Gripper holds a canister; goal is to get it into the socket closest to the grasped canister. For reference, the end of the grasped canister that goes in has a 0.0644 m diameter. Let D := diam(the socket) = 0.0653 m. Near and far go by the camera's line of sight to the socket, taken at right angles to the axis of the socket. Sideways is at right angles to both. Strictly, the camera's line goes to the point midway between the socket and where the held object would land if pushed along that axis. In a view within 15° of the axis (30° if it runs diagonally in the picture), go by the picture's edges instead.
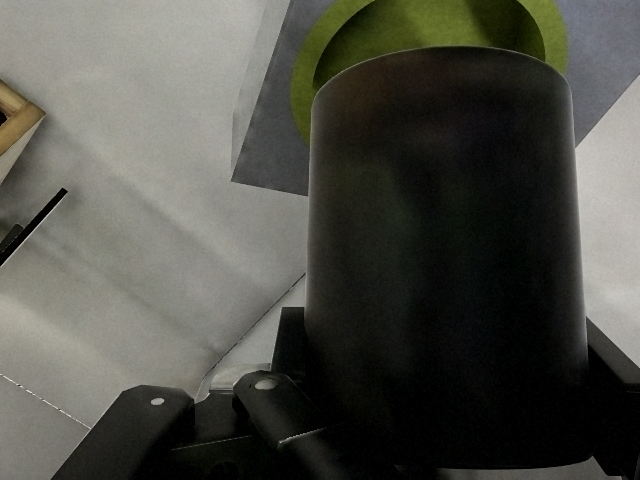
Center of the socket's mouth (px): (426, 91)
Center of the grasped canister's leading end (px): (436, 102)
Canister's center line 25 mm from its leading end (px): (437, 198)
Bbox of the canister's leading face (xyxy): [313, 41, 569, 143]
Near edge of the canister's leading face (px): (402, 45)
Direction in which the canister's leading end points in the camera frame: [0.02, -0.98, 0.18]
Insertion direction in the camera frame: [-0.06, -0.77, 0.63]
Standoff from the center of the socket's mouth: 15 mm
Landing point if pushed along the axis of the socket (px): (425, 66)
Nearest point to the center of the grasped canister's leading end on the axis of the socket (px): (436, 127)
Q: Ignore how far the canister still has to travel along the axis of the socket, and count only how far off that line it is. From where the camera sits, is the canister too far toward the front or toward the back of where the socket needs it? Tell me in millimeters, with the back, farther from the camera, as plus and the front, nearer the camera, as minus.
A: -8 mm
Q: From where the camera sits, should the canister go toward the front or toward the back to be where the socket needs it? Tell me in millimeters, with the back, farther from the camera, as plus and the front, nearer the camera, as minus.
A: +8 mm
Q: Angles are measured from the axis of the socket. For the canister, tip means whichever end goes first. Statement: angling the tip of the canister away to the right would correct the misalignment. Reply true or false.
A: false
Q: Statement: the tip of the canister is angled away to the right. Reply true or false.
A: true
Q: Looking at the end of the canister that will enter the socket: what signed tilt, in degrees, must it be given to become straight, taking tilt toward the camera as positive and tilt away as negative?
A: -26.2°
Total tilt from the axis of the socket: 29.4°
